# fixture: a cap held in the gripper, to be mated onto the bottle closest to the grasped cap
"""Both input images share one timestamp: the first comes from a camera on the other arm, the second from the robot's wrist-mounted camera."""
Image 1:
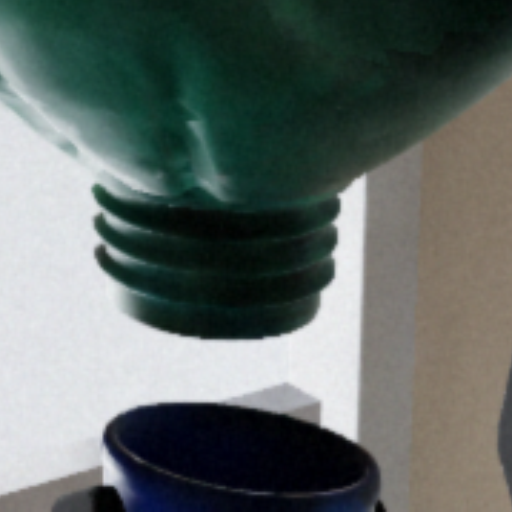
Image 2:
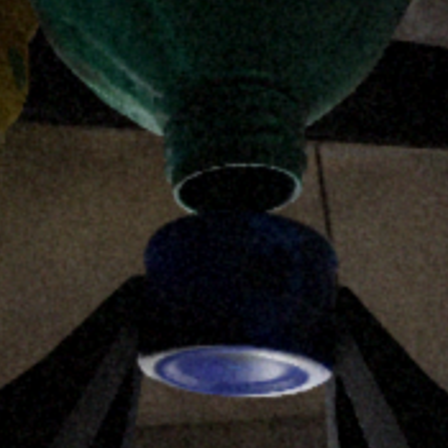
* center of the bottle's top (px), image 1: (212, 299)
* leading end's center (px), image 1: (239, 446)
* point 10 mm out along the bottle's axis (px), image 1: (210, 372)
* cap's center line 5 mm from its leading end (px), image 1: (236, 485)
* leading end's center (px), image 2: (241, 254)
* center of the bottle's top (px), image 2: (238, 192)
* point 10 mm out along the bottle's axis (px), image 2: (241, 239)
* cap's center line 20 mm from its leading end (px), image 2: (235, 371)
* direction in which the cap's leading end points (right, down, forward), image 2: [0.03, -0.77, 0.64]
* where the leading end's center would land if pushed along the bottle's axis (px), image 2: (236, 174)
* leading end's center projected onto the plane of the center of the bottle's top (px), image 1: (242, 325)

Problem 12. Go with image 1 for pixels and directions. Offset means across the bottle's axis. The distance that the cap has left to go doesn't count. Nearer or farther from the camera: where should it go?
farther

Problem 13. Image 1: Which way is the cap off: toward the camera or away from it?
Toward the camera, 8 mm.

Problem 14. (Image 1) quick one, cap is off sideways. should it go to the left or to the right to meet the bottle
to the left

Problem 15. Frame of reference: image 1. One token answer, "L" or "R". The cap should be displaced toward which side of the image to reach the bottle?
L

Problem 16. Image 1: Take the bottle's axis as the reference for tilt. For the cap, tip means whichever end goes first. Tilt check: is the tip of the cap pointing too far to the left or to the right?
right

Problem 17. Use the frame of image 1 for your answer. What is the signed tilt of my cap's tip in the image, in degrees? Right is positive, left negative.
3°

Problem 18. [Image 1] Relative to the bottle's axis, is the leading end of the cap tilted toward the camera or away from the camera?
away

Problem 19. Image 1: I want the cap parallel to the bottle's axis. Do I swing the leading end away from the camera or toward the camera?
toward
